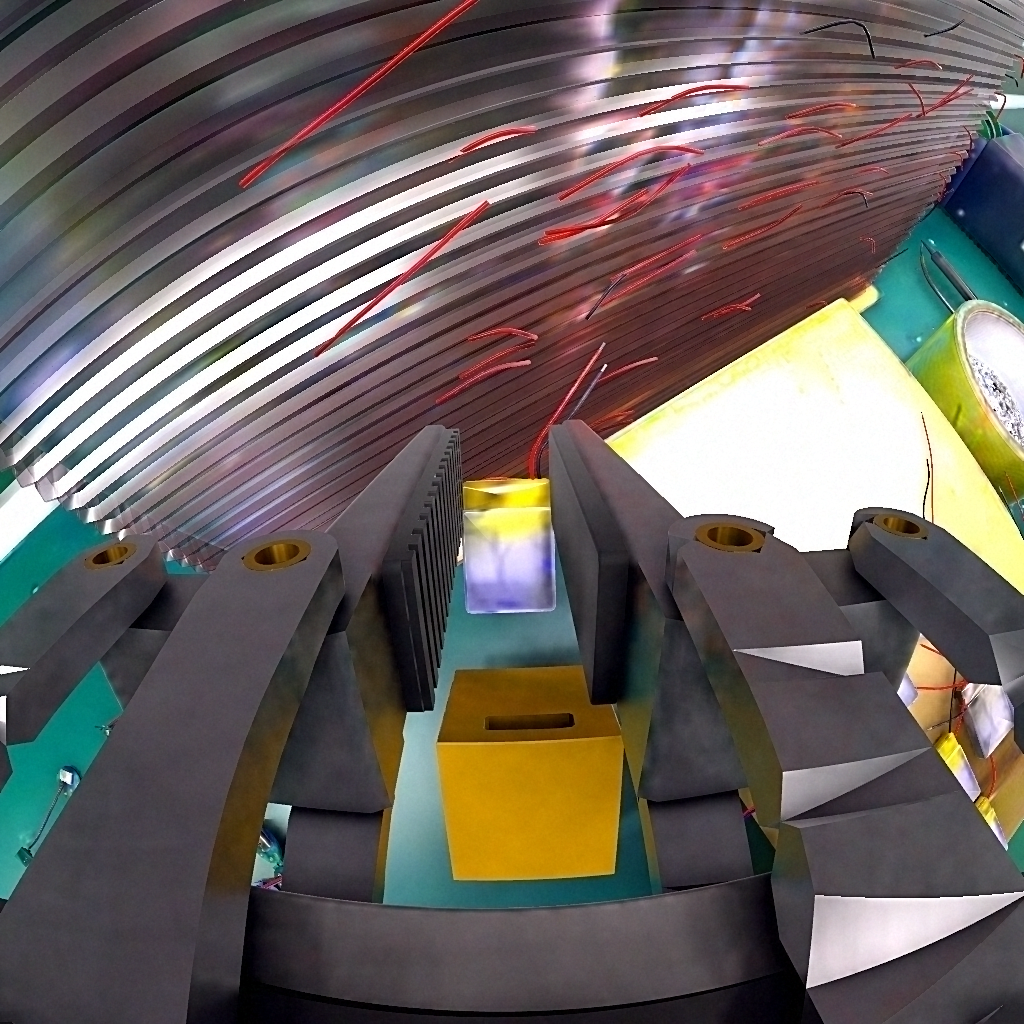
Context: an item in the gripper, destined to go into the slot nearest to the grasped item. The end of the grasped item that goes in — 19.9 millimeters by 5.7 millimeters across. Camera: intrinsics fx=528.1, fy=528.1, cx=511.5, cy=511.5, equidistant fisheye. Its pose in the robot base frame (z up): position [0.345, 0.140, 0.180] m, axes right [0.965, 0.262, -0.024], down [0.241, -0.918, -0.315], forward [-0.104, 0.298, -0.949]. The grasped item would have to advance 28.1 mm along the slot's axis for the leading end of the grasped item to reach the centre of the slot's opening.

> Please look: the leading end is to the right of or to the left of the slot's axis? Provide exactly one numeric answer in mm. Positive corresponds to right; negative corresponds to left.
-3

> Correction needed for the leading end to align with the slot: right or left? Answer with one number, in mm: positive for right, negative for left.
3

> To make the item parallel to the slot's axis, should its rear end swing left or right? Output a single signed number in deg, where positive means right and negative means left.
0

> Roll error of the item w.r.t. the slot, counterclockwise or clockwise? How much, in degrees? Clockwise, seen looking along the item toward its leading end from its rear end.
1 degree clockwise

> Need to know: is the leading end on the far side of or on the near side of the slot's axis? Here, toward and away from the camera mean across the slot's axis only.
far side

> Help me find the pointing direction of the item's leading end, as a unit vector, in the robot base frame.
[0.26, -0.87, -0.42]

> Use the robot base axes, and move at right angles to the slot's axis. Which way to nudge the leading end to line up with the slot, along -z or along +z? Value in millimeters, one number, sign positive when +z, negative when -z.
1

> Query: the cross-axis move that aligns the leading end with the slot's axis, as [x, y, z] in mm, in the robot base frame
[3.2, 0.3, 1.5]

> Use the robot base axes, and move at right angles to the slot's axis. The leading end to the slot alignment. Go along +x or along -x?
+x

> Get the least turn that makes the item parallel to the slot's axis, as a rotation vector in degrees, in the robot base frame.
[0, 0, 0]
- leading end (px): [511, 610]
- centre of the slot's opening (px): [529, 722]
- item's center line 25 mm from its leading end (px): [506, 498]
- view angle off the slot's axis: 60 degrees
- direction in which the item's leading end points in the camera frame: [0.04, 0.99, 0.11]
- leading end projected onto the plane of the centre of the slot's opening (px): [515, 719]
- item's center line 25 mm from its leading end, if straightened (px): [506, 498]
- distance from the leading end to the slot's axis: 4 mm
